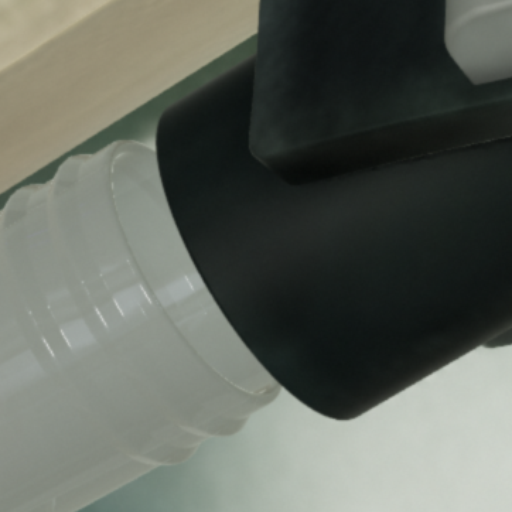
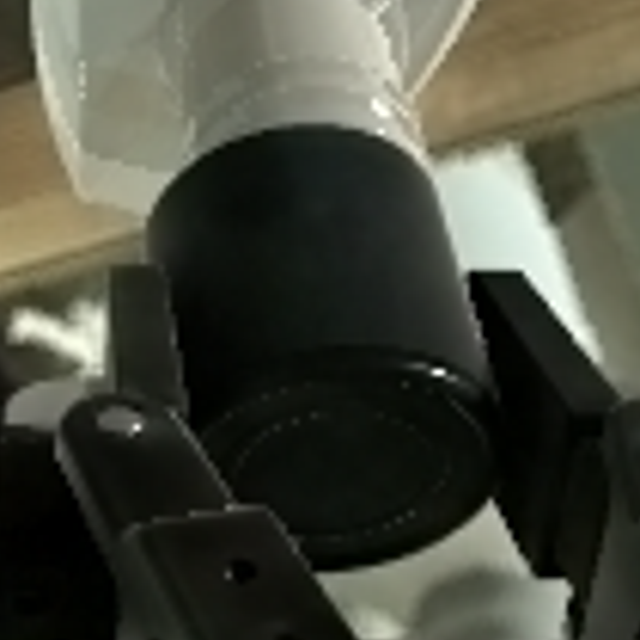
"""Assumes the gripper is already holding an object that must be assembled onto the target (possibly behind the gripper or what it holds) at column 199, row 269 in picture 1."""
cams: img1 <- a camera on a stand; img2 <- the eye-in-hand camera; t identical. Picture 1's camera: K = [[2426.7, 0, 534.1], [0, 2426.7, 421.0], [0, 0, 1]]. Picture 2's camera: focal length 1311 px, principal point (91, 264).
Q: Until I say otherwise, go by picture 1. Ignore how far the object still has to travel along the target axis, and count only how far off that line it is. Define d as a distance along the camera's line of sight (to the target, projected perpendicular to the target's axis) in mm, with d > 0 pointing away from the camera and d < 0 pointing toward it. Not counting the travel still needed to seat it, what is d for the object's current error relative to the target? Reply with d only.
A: 1.9
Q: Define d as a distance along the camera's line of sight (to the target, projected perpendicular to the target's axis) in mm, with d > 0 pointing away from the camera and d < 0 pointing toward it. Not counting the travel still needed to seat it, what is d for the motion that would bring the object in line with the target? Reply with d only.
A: -1.9
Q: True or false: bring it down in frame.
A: False
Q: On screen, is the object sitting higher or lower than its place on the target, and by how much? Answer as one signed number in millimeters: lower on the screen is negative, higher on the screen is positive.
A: -3.0 mm
